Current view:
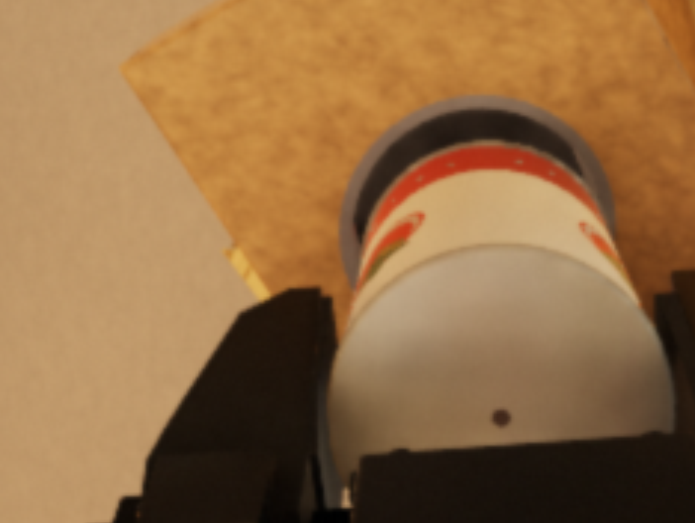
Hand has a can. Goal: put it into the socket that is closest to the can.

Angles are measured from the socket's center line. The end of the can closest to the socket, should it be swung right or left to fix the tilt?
It should be swung left.

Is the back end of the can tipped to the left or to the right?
left

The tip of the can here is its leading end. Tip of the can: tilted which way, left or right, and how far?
4.4° to the right

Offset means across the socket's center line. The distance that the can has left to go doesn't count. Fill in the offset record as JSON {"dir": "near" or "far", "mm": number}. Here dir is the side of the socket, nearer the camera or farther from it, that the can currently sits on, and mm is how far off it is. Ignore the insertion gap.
{"dir": "far", "mm": 3}

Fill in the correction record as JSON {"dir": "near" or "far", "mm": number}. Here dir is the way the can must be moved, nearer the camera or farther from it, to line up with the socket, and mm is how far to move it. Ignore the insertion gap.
{"dir": "near", "mm": 3}

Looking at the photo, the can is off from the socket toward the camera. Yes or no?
No
